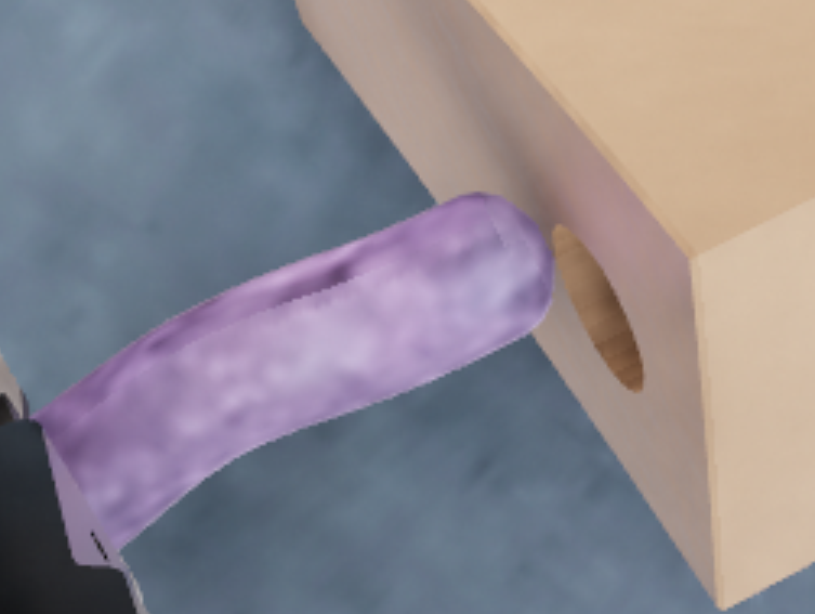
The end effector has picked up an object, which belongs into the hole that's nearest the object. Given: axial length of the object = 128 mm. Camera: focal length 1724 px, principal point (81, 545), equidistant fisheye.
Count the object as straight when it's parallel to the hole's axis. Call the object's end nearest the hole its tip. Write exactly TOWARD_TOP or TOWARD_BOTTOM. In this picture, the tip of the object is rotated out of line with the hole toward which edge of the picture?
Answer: TOWARD_BOTTOM
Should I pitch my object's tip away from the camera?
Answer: Yes.
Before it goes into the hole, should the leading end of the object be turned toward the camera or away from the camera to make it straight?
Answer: away
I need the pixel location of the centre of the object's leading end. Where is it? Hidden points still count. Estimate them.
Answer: (547, 244)
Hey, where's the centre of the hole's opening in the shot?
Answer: (597, 309)
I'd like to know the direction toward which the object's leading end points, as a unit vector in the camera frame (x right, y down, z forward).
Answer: [0.88, -0.38, -0.28]
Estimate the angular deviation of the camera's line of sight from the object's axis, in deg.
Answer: 88°
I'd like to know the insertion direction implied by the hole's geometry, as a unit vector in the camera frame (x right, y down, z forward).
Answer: [0.89, -0.44, -0.09]
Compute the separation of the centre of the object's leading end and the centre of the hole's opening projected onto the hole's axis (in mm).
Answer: 1.5 mm
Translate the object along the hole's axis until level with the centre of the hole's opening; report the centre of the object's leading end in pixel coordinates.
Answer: (561, 237)
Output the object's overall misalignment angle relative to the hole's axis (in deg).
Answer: 12°
